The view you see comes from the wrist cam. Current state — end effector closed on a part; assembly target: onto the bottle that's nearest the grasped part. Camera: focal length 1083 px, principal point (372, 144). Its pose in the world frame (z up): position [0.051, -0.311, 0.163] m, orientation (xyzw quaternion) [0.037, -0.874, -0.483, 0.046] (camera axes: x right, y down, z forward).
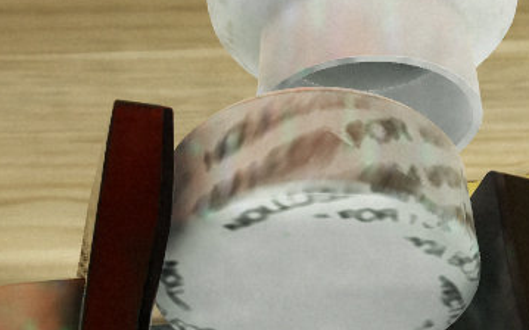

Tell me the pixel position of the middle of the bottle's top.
(369, 123)
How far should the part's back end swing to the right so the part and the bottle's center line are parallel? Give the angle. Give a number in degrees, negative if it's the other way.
-1
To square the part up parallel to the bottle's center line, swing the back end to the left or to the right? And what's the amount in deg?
1° left
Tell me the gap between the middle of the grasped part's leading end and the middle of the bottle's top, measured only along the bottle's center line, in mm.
11
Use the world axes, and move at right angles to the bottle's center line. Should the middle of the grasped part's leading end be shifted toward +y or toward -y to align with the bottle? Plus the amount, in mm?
2 mm +y
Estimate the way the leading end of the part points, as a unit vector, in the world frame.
[0.00, 0.15, -0.99]
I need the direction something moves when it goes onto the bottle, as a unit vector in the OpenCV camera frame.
[-0.04, -0.85, 0.53]
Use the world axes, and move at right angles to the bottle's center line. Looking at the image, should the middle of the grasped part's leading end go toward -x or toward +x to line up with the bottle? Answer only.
-x
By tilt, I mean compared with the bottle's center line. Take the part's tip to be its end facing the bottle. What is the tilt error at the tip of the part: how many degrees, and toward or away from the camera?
9° away from the camera
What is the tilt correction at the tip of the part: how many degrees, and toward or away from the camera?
9° toward the camera
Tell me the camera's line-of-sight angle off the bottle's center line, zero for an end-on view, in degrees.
57
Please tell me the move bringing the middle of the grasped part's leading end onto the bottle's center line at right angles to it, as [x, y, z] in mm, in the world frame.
[-7.6, 1.7, 0.0]
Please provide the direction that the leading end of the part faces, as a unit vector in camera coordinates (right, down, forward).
[-0.06, -0.76, 0.65]
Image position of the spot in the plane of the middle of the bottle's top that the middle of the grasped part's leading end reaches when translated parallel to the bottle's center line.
(314, 115)
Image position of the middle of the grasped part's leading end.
(316, 183)
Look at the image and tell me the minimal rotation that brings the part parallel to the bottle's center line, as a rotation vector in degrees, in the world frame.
[-9, 0, 0]
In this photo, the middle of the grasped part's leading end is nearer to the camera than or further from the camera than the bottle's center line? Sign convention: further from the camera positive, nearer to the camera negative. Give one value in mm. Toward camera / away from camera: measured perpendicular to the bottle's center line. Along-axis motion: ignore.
-3
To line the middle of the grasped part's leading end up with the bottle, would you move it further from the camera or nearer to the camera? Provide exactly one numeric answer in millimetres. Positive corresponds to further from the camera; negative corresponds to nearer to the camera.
3
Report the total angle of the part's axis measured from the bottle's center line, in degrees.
9
